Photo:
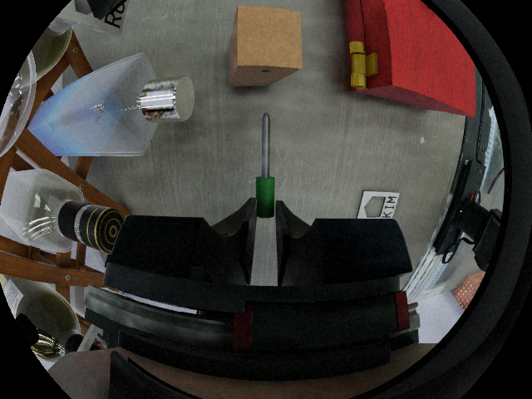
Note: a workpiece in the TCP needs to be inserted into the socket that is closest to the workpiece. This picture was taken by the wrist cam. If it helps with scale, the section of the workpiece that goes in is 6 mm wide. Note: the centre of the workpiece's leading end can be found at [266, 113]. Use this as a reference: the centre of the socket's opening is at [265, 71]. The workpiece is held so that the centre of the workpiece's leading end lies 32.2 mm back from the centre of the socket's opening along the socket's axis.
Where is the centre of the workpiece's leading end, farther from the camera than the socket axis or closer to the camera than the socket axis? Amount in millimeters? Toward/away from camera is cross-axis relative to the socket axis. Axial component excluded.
Hard to tell from this view: probably between 4 mm closer and 11 mm farther. I'd look again from closer, or from another side.
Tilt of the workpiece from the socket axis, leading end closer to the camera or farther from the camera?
farther
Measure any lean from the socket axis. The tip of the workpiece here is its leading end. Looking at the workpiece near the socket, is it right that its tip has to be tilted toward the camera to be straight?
Yes
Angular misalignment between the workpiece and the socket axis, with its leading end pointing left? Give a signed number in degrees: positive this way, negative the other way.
-1
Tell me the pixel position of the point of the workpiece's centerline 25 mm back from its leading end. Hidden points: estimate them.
[265, 146]
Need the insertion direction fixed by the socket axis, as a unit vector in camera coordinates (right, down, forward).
[-0.01, -0.90, -0.43]
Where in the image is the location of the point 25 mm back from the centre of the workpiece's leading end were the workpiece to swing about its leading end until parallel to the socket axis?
[266, 145]
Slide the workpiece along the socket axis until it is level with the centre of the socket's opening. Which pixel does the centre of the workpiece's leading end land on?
[265, 71]
